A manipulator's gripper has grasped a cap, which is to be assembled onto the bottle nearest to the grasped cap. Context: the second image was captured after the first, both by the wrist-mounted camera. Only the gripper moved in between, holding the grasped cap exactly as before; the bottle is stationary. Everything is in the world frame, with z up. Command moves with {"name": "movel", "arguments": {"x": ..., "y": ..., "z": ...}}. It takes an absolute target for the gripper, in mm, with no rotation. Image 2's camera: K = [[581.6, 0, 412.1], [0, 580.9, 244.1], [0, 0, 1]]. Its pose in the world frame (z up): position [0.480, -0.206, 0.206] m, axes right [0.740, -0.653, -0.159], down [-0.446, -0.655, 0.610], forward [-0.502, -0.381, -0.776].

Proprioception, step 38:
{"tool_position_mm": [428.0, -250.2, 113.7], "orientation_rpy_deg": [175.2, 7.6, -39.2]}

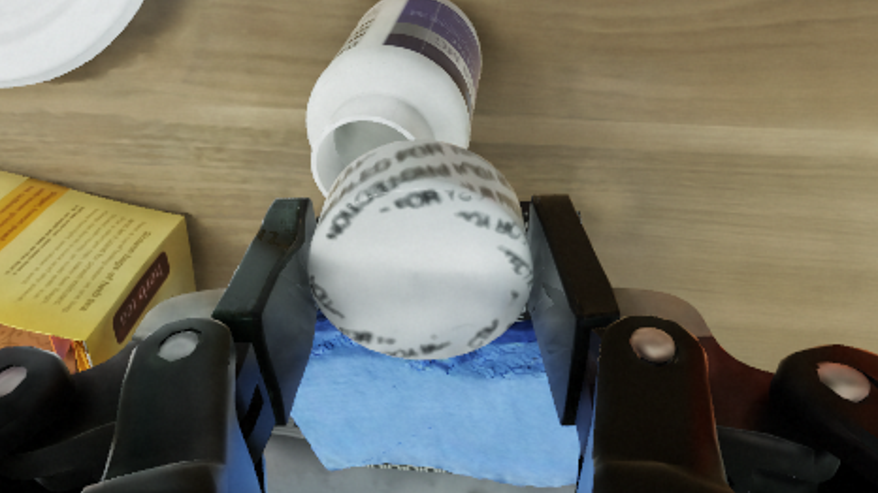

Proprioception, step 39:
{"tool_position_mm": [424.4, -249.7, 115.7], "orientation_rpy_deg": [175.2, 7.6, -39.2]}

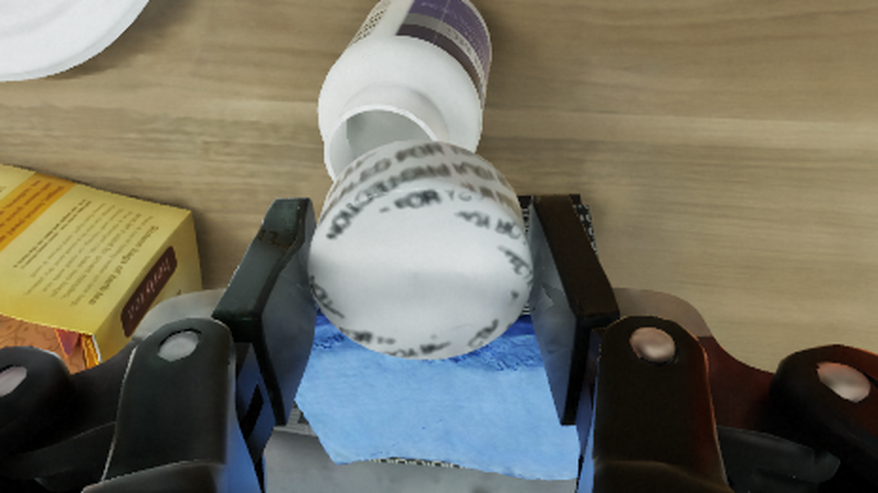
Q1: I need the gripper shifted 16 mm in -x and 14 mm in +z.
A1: {"name": "movel", "arguments": {"x": 408.4, "y": -249.7, "z": 129.7}}
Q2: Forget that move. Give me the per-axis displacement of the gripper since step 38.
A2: [-3.6, 0.5, 2.0]
